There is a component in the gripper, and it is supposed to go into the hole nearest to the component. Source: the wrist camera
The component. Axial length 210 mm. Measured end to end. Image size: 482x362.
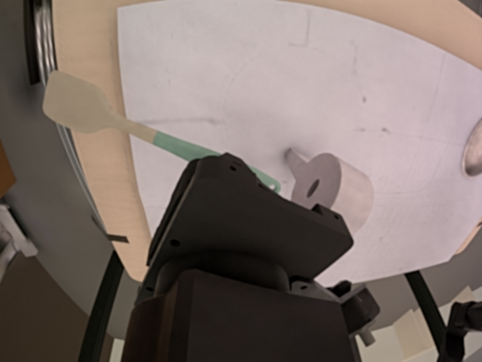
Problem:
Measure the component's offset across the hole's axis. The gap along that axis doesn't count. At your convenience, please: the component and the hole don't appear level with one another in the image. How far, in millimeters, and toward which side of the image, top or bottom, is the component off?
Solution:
Toward the bottom, 13 mm
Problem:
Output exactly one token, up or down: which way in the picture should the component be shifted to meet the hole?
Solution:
up
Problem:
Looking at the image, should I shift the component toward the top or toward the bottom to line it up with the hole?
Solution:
Shift it toward the top of the image.
